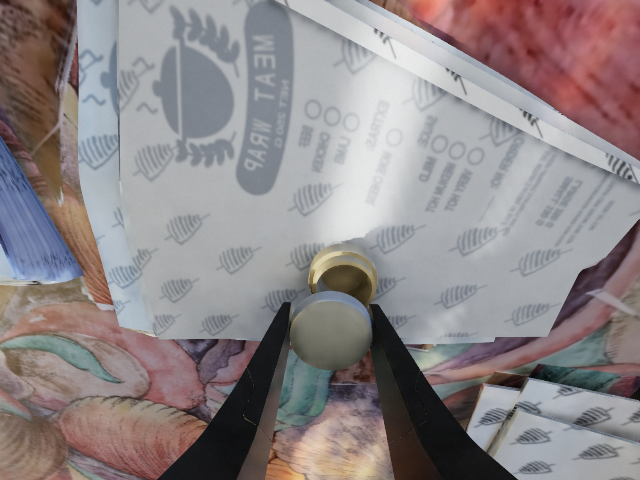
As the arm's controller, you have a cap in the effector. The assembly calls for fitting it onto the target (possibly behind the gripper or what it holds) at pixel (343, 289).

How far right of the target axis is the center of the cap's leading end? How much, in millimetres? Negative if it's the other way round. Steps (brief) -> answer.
Leading end at [330, 326], target at [343, 289]
Gap along the axis ≈ 14.4 mm
Pushed straight on, it lands at [330, 307]
Its miss has a component of 14.7 px left
Scale that way ≈ 1.86 px/mm
Offset = 14.7 / 1.86 = 7.9 mm
So: -7.9

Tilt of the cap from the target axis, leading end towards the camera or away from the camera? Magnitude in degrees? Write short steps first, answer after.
If it were straight, the cap would be seen about 42° from end-on
It's seen about 37° from end-on
Its tail end leans 42 - 37 = 5° towards the camera, so its leading end points away from the camera
So: Away, 5°

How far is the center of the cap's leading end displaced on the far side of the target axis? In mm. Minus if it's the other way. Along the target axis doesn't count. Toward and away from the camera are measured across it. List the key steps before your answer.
Leading end at [330, 326], target at [343, 289]
Gap along the axis ≈ 14.4 mm
Pushed straight on, it lands at [330, 307]
Its miss has a component of 17.2 px away from the camera
Scale that way ≈ 1.54 px/mm
Offset = 17.2 / 1.54 = 11.2 mm
So: +11.2

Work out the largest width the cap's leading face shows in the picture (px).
80 px

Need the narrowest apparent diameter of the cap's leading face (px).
68 px

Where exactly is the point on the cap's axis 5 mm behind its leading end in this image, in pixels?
[330, 332]

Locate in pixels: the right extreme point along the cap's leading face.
[370, 324]

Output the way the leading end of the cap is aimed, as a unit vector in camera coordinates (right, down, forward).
[0.03, -0.29, 0.96]

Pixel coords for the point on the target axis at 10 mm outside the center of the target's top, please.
[345, 301]
